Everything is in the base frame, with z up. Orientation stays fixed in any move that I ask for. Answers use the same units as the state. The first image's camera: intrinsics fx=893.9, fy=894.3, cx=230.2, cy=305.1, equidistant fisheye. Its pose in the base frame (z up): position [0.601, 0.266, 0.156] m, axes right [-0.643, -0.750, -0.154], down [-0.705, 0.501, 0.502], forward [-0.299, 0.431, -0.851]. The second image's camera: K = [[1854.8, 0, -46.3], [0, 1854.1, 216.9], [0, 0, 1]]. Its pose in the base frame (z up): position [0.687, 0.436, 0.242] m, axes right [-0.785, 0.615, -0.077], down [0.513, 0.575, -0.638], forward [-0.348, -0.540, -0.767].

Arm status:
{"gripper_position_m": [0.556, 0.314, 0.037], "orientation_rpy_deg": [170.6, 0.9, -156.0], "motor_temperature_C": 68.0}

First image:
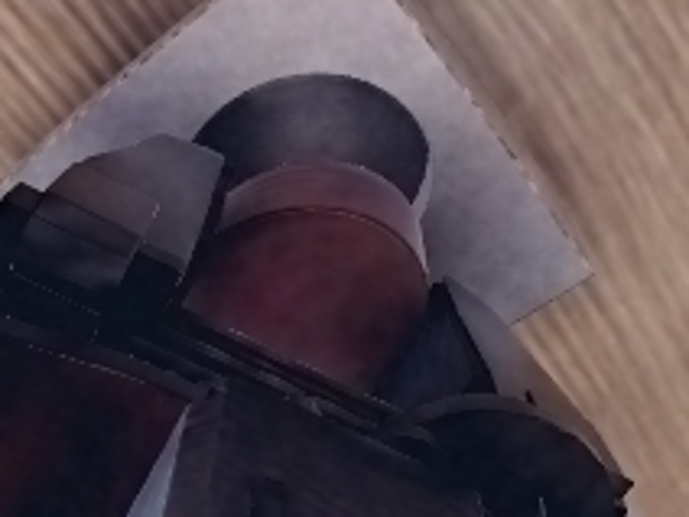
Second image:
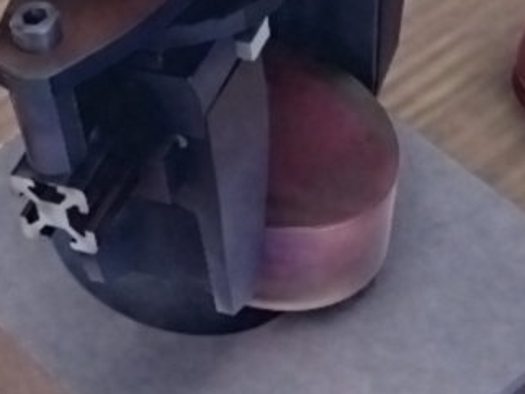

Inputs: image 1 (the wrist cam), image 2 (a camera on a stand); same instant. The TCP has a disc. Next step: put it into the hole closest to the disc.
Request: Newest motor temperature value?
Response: 68.0 C
